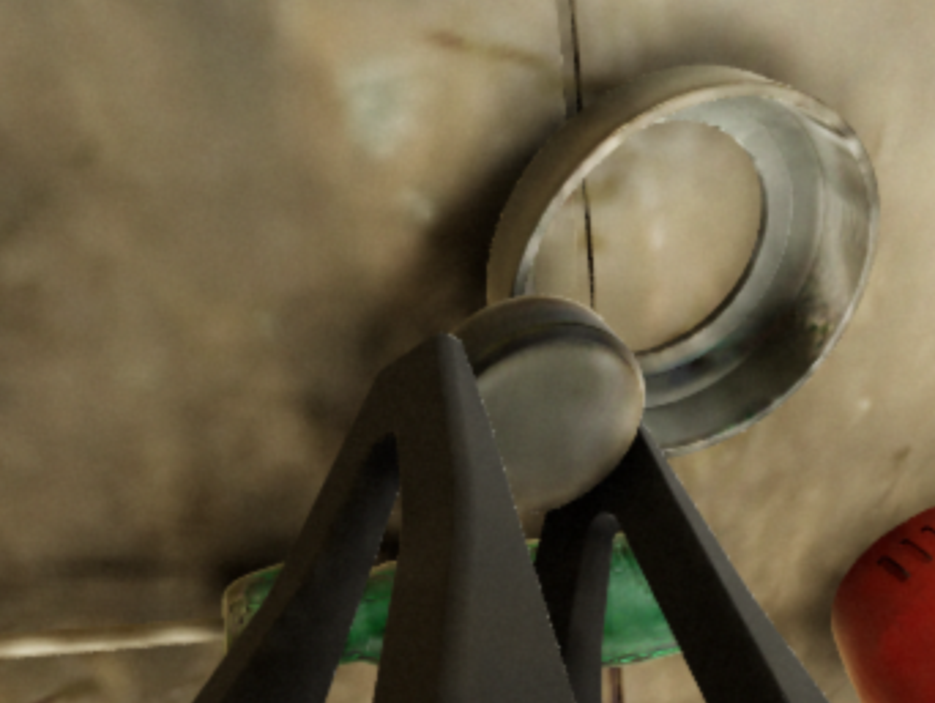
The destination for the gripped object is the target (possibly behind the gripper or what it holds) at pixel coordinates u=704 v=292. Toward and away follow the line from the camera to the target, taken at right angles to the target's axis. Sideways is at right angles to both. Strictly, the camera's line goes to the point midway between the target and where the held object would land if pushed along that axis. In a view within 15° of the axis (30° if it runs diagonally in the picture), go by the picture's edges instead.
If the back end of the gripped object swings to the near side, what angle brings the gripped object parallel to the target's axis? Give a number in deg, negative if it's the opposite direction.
0
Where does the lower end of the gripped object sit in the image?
(518, 389)
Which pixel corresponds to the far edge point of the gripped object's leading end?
(574, 444)
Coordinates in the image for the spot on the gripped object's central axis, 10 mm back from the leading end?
(543, 428)
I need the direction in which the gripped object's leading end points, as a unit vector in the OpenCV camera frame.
[-0.36, -0.53, 0.77]
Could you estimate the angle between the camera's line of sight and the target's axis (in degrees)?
43°
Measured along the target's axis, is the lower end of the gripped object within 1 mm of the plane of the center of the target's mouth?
Yes
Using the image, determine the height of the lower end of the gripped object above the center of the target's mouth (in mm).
0.7 mm
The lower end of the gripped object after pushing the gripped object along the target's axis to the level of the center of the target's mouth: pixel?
(516, 386)
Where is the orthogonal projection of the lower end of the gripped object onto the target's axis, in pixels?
(707, 295)
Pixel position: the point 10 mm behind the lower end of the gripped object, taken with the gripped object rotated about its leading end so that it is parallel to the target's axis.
(543, 428)
